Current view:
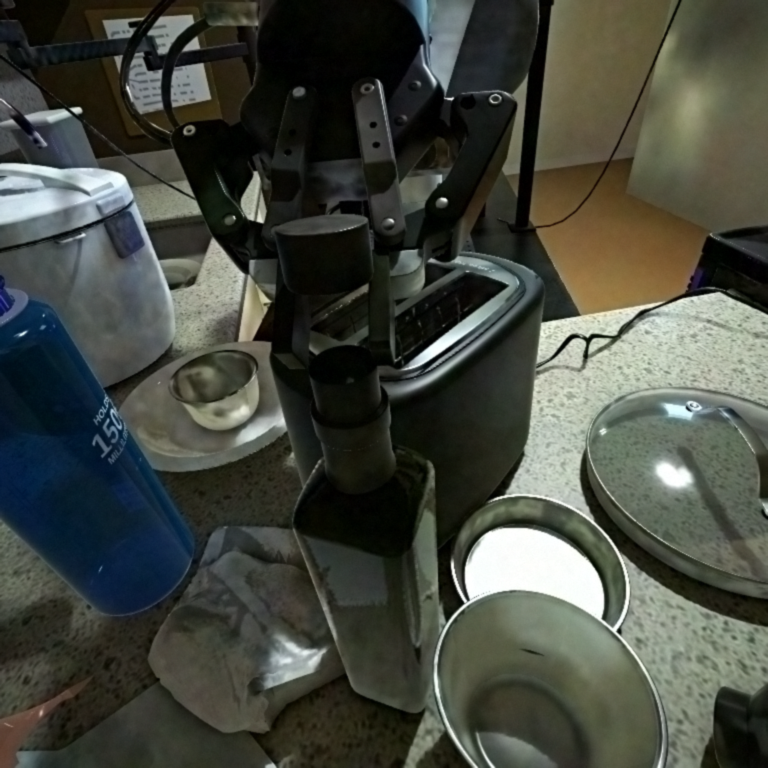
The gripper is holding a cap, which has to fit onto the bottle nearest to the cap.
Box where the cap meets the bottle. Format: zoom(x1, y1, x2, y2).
zoom(190, 200, 440, 450)
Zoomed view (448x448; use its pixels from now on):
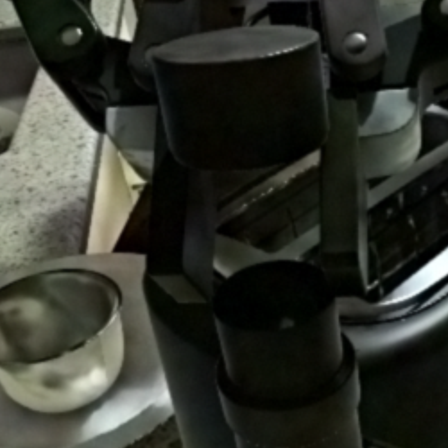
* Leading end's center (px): x=251, y=145
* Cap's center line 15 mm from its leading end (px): x=238, y=65
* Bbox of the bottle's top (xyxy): [210, 258, 334, 331]
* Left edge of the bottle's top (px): x=210, y=303
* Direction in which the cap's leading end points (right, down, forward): [0.09, 0.85, 0.51]
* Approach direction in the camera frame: [0.09, 0.78, 0.62]
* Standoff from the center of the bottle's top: 26.1 mm
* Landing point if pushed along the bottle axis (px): x=271, y=260
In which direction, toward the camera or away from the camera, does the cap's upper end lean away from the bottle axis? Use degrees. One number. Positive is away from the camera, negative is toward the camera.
7
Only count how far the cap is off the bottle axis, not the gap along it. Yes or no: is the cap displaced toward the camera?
No
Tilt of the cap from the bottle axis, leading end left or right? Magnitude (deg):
Left, 1°
